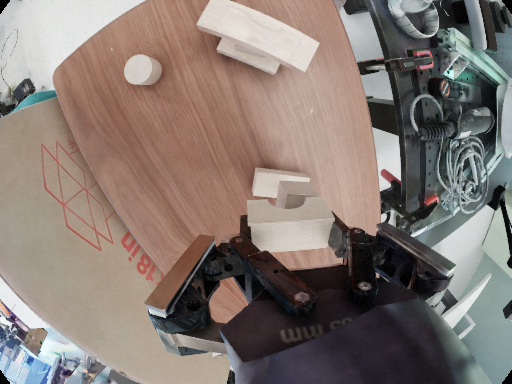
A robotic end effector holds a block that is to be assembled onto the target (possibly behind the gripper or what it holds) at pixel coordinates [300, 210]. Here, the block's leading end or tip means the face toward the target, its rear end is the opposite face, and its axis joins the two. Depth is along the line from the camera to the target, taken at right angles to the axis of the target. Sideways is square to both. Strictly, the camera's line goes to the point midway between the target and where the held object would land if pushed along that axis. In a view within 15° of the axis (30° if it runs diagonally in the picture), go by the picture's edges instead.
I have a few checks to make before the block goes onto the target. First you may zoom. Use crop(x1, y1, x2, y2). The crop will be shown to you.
crop(230, 140, 360, 270)
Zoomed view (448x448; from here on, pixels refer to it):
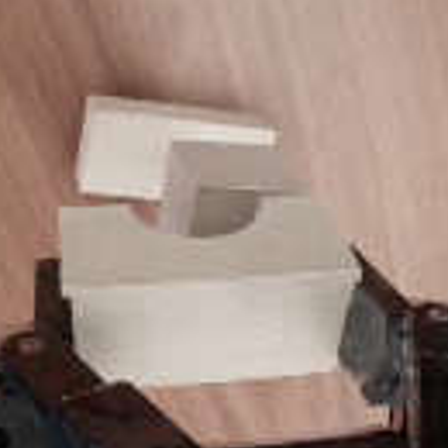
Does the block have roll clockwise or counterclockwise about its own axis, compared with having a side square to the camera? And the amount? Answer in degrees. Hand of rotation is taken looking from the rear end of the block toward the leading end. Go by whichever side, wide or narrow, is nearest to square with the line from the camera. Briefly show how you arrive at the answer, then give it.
Across its leading end, its midline runs from (60, 258) to (311, 245)
Square to the camera, that would run from (66, 287) to (312, 216)
So it's rolled about 17° clockwise
Answer: 17° clockwise
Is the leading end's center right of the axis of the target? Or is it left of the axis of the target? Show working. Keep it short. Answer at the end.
Leading end at (189, 252), target at (243, 243)
Gap along the axis ≈ 3.5 mm
Pushed straight on, it lands at (186, 245)
Its miss has a component of 51.2 px left
Scale that way ≈ 4.12 px/mm
Offset = 51.2 / 4.12 = 12.4 mm
Answer: left
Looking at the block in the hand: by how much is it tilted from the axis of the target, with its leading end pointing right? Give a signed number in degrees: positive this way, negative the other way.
5
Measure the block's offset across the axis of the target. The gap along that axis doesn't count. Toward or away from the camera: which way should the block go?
Away from the camera
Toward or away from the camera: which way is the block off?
Toward the camera
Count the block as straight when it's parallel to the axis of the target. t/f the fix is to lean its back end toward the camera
true
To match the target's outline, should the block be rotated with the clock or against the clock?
with
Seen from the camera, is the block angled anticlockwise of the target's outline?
Yes
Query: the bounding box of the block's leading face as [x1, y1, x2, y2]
[58, 194, 320, 306]
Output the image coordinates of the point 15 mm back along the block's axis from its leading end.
(201, 292)
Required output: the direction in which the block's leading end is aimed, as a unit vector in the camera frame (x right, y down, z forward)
[-0.06, -0.51, 0.86]
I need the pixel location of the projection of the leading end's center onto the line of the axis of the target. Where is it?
(247, 250)
